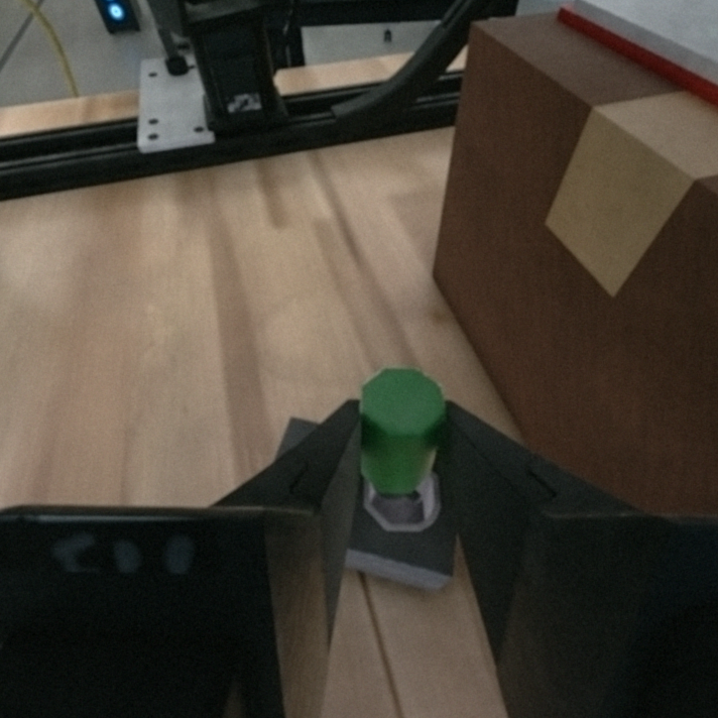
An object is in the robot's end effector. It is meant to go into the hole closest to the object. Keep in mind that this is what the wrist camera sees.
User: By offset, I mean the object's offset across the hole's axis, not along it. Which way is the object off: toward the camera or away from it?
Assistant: Away from the camera, 1.4 mm.
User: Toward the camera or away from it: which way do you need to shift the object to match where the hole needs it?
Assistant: Toward
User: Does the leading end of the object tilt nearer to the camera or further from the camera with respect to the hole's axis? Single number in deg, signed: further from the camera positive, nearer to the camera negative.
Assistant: -6
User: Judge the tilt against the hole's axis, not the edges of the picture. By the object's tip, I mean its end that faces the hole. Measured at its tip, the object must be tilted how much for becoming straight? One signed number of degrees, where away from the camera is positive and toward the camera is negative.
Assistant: +6°
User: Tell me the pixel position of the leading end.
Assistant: [392, 481]
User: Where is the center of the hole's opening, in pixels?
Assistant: [401, 490]
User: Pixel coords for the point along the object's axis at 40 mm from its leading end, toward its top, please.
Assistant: [400, 413]
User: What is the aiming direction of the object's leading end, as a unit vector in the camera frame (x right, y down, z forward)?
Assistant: [0.00, 0.66, 0.75]
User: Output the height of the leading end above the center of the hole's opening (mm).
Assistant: 3.3 mm
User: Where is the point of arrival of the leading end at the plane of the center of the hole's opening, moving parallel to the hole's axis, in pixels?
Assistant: [391, 484]
